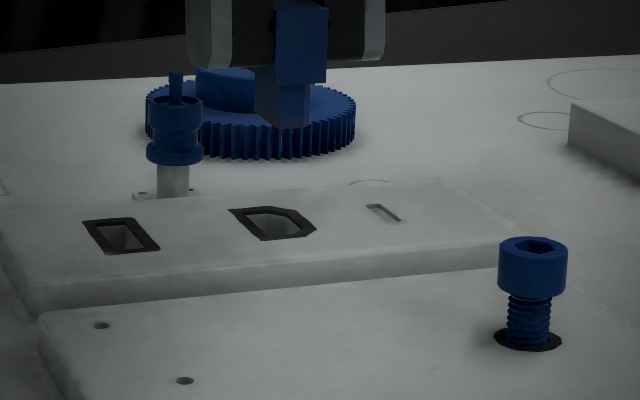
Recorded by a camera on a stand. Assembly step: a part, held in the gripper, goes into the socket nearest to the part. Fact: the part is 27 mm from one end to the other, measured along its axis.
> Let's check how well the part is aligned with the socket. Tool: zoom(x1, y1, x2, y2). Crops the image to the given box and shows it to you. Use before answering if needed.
zoom(180, 0, 510, 330)
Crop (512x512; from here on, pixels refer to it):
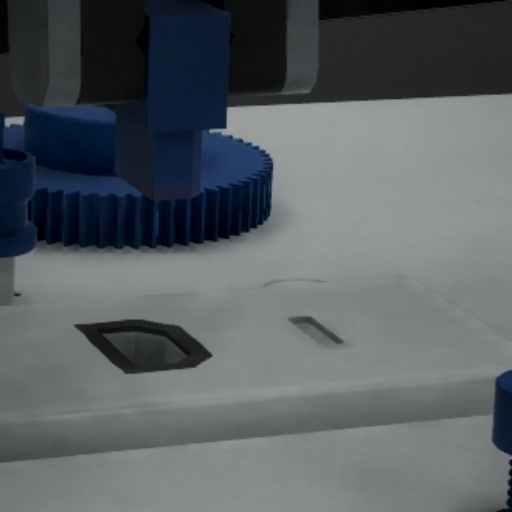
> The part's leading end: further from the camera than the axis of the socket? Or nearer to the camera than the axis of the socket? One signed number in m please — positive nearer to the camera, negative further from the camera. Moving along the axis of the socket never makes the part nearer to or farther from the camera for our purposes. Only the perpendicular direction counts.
0.0033
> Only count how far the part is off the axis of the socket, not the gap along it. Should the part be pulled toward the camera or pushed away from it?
pushed
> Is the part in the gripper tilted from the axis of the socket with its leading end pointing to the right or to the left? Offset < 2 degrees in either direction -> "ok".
ok
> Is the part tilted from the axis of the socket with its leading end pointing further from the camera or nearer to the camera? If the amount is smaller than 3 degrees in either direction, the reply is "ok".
ok
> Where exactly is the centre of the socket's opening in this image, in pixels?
(147, 344)
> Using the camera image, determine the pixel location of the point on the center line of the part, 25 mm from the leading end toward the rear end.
(163, 14)
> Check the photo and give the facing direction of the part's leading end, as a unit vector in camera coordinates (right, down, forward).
[-0.03, 0.96, 0.29]
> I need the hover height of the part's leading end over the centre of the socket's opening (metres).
0.0254 m
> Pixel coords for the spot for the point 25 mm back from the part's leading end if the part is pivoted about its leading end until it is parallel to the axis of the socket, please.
(164, 14)
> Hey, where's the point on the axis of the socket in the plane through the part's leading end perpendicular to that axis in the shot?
(152, 179)
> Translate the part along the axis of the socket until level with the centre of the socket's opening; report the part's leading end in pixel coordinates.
(153, 351)
